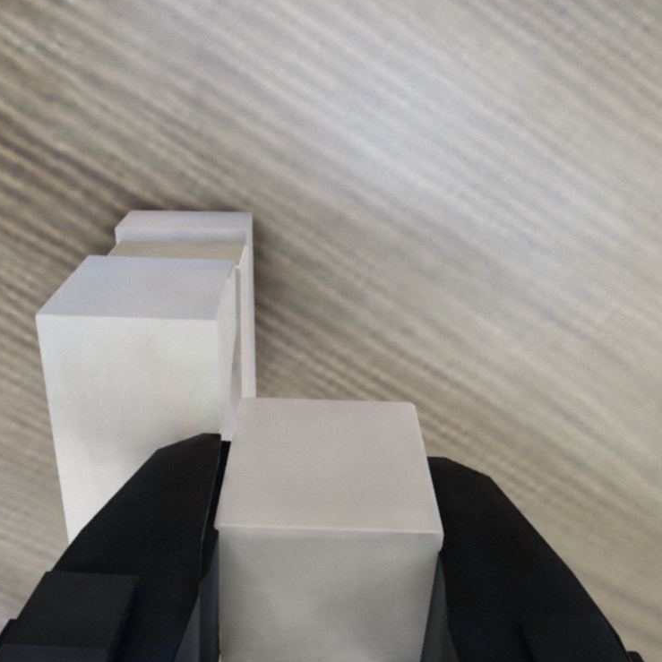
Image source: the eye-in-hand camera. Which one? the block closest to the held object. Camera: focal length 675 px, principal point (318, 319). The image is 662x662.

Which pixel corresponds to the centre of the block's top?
(139, 472)

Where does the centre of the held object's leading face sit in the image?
(324, 468)

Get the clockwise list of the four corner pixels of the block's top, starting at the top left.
(32, 314), (217, 320), (224, 599), (75, 596)

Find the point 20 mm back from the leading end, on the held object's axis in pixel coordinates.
(325, 554)

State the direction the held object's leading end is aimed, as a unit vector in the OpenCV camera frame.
[0.00, -0.43, 0.90]

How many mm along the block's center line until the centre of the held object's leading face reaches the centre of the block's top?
4.1 mm

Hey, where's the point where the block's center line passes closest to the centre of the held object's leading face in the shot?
(133, 486)

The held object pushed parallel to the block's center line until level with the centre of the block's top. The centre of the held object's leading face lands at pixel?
(324, 454)

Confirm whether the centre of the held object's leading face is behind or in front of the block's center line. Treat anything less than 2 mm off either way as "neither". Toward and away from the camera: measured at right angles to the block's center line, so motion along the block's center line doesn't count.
in front

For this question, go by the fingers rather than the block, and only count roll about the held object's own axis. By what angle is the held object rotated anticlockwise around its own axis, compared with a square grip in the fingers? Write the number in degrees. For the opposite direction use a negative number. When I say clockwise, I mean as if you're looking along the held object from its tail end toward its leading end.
1

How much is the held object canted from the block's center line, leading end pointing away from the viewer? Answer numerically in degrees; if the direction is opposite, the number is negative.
-1

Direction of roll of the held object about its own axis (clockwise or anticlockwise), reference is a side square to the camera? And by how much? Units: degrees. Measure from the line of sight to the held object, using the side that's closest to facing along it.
2 degrees clockwise
